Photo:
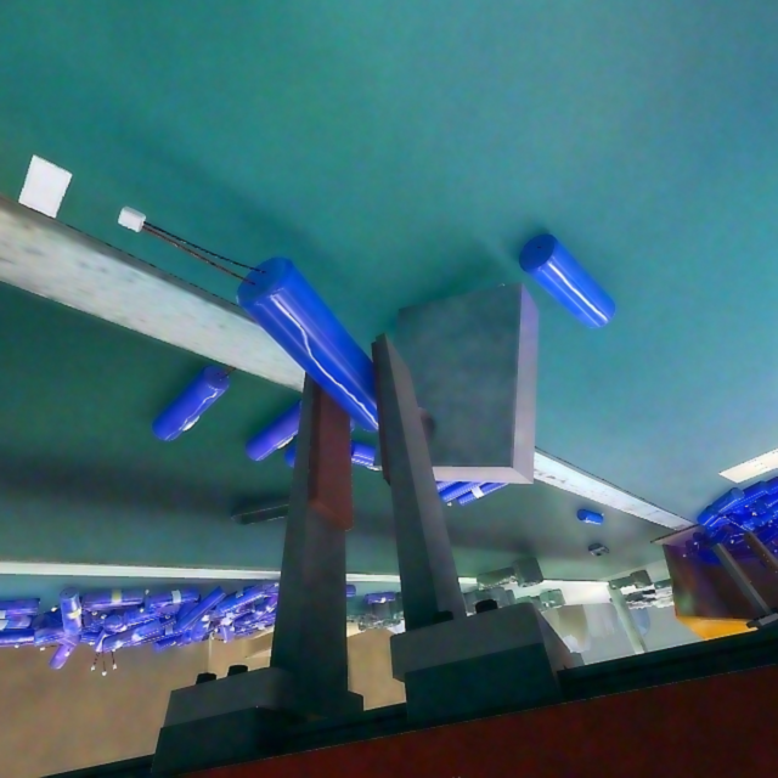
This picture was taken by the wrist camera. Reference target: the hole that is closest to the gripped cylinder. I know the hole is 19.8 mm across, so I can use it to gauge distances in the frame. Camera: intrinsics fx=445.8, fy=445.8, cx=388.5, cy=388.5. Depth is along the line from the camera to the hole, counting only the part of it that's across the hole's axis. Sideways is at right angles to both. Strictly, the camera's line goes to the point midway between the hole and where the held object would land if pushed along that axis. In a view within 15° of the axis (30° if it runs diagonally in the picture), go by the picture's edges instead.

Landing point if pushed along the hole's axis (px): [416, 434]
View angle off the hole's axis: 36.2 deg

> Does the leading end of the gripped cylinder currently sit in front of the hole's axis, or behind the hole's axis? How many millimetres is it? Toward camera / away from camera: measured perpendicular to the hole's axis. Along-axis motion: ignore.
In front, 2.4 mm

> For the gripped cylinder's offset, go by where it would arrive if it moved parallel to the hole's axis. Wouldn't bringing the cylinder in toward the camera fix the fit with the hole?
No
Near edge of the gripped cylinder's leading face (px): [396, 421]
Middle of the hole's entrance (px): [413, 429]
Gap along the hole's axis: 26.7 mm

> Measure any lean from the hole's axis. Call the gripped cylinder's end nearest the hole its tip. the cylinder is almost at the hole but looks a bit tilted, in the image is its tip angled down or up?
its tip is angled down.
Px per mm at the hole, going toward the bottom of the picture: 2.4
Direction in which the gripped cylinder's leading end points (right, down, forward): [0.46, 0.56, 0.69]
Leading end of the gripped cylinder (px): [380, 411]
